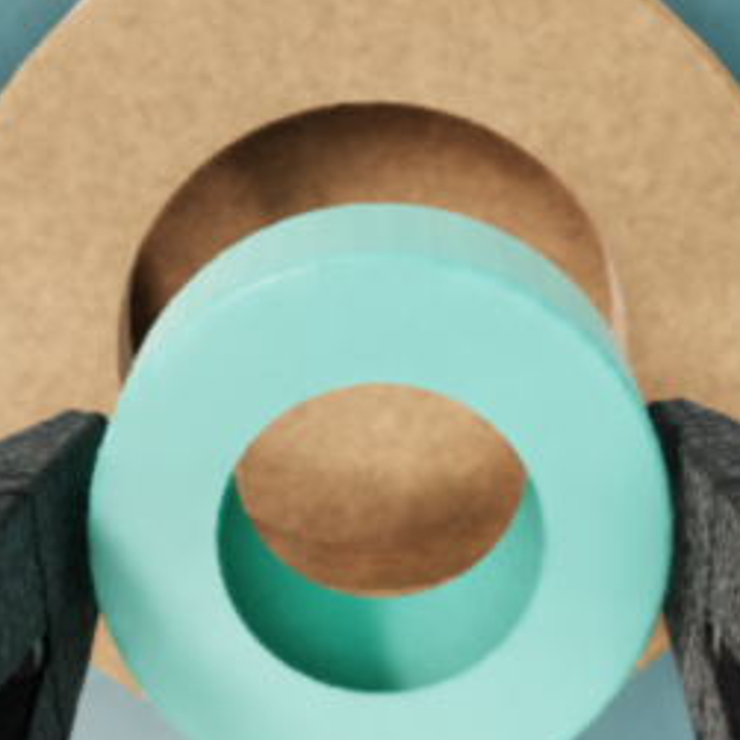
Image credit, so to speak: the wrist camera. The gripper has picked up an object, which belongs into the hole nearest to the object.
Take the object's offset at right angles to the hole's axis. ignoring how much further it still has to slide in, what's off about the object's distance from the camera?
it's too far
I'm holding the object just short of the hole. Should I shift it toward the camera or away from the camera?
I should shift it toward the camera.
